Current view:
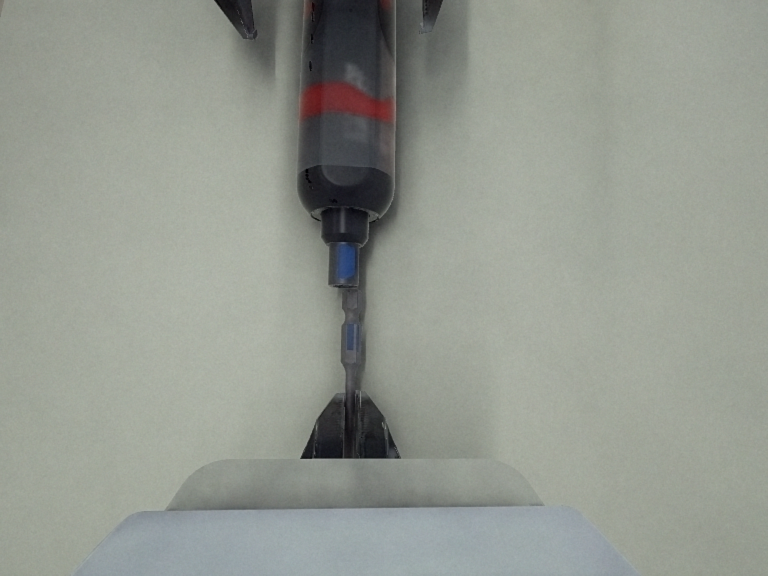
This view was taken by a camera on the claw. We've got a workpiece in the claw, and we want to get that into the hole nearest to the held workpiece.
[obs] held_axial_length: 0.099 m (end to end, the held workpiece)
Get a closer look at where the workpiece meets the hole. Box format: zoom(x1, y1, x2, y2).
zoom(260, 260, 400, 400)
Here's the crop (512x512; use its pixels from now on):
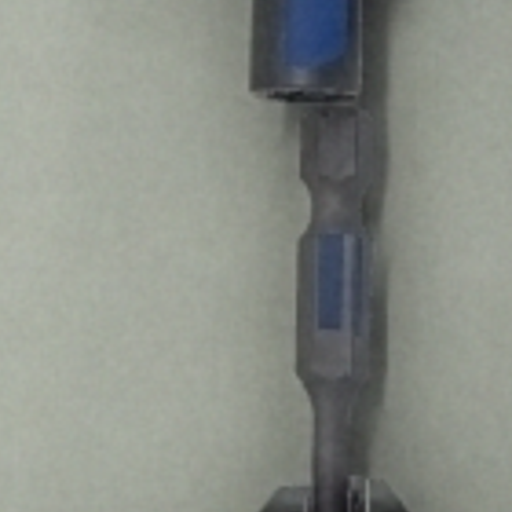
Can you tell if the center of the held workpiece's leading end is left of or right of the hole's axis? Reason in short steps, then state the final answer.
Leading end at (337, 110), hole at (304, 96)
Gap along the axis ≈ 0.4 mm
Pushed straight in, it lands at (337, 106)
Its miss has a component of 33.3 px right
Scale that way ≈ 10.51 px/mm
Offset = 33.3 / 10.51 = 3.2 mm
Answer: Right
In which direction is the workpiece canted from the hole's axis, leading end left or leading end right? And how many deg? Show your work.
Leading end at (337, 110)
30 mm back along its center line: (331, 423)
If it were straight, that would be at (330, 422)
The difference has a component of 0.3 px right
At about 10.57 px/mm, that's 0.3 / 10.57 = 0.0 mm
Its back end leans asin(0.0 / 30) = 0° that way
Answer: 0°
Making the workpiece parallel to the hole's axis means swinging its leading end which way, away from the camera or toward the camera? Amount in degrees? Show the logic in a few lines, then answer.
If it were straight, the workpiece would be seen about 83° from end-on
It's seen about 80° from end-on
Its back end leans 83 - 80 = 3° toward the camera, so its leading end points away from the camera
Answer: Toward, 3°
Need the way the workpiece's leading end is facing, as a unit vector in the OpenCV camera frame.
[0.01, -0.98, 0.18]
